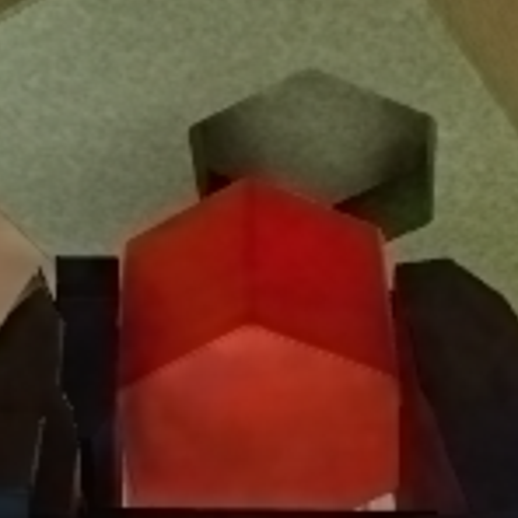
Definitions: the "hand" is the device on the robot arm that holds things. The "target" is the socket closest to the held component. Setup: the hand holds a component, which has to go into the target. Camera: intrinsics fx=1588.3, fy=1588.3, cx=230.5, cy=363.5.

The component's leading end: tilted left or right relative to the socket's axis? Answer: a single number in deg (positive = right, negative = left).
-1

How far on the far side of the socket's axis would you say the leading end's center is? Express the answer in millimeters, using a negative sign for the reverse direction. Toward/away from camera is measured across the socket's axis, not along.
0.2

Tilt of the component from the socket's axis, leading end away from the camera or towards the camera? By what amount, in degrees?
Away, 6°

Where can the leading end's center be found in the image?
[256, 290]

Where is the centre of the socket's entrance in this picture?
[313, 175]

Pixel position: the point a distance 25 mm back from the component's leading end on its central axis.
[259, 434]

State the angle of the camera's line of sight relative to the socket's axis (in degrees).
42°

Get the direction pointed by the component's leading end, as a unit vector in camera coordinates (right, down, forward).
[0.00, -0.68, 0.74]

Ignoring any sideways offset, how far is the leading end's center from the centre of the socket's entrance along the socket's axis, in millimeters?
20.6 mm

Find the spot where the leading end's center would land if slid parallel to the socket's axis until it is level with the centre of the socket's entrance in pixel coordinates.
[258, 177]
